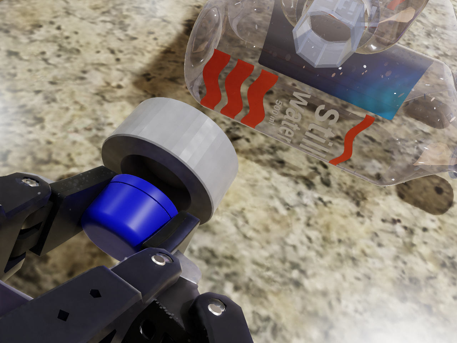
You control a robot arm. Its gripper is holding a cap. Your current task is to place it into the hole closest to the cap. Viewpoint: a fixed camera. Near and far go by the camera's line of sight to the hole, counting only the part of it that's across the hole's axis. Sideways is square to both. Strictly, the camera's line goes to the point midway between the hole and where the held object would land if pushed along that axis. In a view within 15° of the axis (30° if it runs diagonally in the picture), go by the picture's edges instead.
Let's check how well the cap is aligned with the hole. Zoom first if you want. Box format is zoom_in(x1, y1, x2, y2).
zoom_in(90, 120, 250, 280)
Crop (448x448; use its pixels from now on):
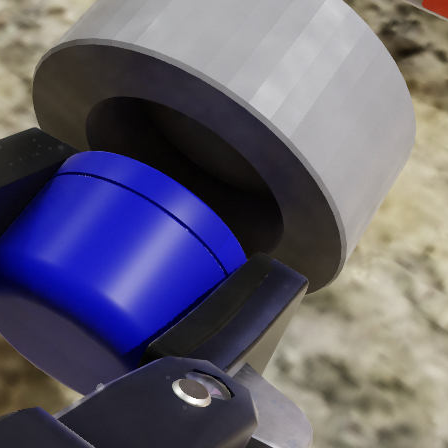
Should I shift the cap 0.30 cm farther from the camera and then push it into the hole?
Yes. It's already straight, so go ahead.
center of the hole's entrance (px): [183, 182]
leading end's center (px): [155, 228]
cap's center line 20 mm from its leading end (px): [65, 348]
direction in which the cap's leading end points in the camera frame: [0.43, -0.69, 0.58]
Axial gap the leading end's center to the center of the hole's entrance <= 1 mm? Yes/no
no
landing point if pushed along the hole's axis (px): [193, 177]
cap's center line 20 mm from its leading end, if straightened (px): [65, 348]
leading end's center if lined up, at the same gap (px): [145, 232]
